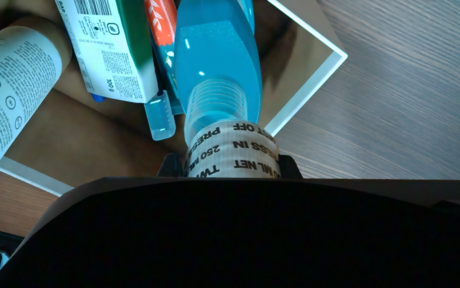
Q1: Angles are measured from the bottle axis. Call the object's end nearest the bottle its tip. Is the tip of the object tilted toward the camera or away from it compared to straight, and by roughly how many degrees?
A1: Away from the camera, 3°
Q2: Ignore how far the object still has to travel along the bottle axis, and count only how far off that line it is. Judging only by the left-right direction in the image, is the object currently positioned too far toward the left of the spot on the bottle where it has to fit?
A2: No
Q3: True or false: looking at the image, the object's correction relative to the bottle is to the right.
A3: False
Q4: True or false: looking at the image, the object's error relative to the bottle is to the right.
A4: True
